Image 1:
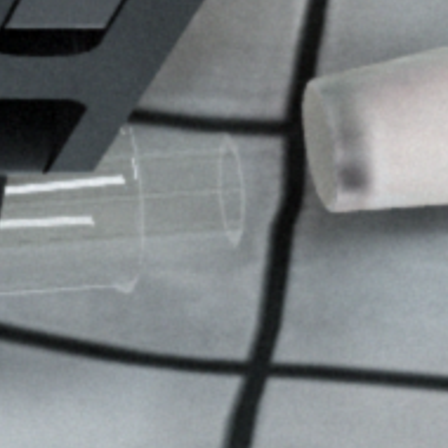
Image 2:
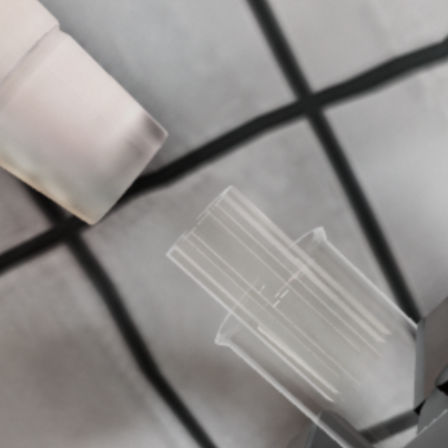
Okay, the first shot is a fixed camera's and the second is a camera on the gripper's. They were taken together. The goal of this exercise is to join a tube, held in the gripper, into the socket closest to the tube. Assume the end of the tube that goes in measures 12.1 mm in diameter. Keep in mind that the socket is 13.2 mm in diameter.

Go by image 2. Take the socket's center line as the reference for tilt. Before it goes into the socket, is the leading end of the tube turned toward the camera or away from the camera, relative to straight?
away
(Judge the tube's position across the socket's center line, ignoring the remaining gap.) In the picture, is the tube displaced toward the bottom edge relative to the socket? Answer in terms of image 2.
No
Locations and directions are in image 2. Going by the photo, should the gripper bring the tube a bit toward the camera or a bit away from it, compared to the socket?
A bit toward the camera, 4.0 mm.
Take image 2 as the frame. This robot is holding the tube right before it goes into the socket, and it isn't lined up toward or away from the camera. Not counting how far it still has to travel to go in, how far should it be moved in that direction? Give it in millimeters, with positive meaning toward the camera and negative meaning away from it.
+4.0 mm
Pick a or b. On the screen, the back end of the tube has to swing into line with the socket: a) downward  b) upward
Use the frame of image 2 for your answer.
b
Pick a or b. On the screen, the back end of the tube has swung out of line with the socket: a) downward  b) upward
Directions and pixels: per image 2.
a
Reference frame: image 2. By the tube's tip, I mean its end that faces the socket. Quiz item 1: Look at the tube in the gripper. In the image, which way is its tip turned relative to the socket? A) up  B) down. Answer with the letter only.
A
